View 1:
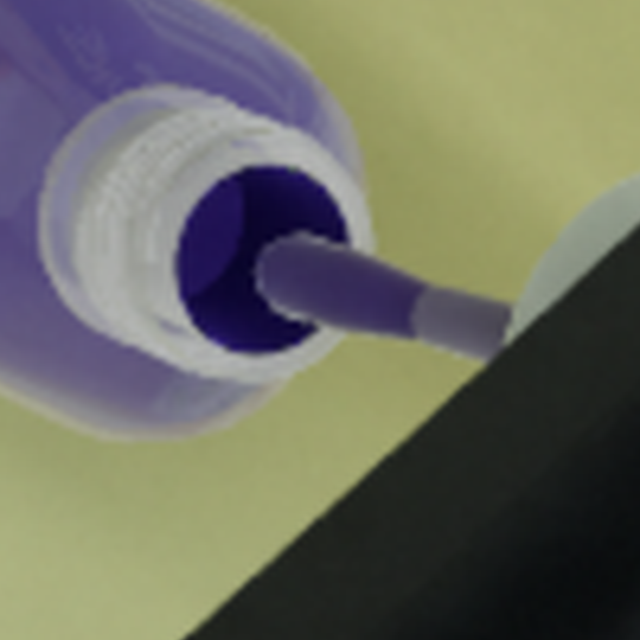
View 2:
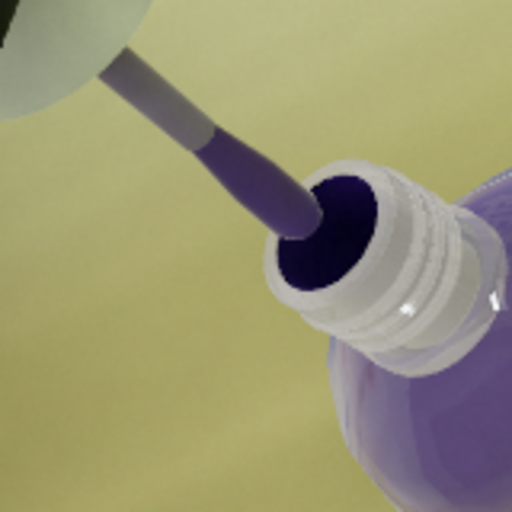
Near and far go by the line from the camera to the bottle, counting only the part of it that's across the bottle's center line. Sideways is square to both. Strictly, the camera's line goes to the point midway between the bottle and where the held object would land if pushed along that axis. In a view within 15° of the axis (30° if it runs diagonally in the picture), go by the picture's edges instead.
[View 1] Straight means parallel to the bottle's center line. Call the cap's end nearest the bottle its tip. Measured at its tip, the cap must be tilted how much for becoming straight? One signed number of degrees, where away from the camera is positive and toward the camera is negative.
+7°
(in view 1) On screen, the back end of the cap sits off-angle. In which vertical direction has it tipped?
Up
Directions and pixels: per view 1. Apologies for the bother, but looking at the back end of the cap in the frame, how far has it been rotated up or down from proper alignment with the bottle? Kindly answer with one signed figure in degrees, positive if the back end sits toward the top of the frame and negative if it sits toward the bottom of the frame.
+4°
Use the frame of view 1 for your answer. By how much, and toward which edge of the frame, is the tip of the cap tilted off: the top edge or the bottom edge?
4° toward the bottom edge
